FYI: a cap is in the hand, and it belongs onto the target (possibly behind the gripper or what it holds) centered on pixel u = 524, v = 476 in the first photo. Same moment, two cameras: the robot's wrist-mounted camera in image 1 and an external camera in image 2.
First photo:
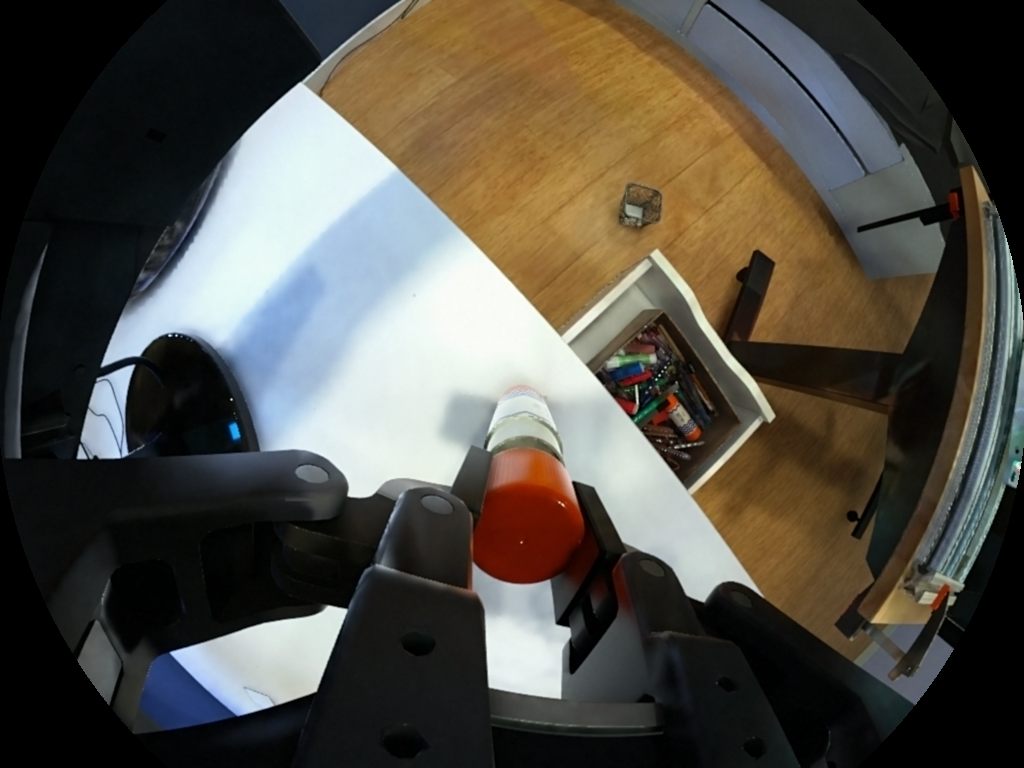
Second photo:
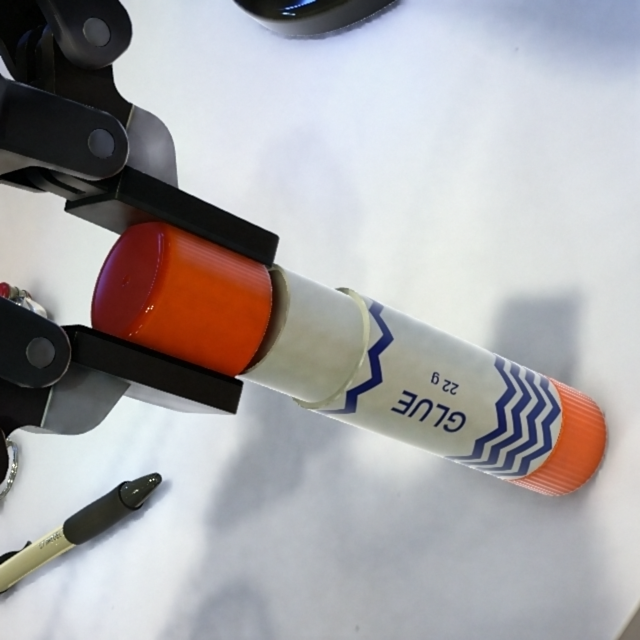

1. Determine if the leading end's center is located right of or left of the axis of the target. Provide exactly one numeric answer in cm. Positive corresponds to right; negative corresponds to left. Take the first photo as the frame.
0.0
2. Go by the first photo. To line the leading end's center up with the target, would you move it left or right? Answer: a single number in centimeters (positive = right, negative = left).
0.0
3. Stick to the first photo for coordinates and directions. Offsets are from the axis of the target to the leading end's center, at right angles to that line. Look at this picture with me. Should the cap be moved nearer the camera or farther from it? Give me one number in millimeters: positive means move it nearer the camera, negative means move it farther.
+4 mm
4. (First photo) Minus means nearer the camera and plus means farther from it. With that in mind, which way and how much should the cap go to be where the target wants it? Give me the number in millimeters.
-4 mm
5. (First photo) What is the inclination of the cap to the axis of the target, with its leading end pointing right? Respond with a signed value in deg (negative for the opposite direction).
0
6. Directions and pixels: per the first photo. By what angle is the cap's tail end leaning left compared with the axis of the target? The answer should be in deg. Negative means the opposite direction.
0
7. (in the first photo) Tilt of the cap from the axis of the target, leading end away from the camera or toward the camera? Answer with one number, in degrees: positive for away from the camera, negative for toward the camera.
0
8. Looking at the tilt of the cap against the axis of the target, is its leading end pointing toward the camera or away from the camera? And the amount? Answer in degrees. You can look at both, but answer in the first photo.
0°
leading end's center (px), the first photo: (523, 493)
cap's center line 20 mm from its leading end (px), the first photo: (523, 530)
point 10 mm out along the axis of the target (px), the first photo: (524, 490)
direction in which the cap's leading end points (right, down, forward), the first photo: [0.02, -0.13, 0.99]
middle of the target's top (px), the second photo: (252, 318)
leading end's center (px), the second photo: (230, 321)
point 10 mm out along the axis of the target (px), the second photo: (211, 301)
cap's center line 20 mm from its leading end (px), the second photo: (145, 288)
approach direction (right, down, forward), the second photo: [0.75, 0.31, 0.58]
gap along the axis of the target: 0.2 cm
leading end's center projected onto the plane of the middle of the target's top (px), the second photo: (238, 325)
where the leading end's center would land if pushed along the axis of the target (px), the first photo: (523, 490)
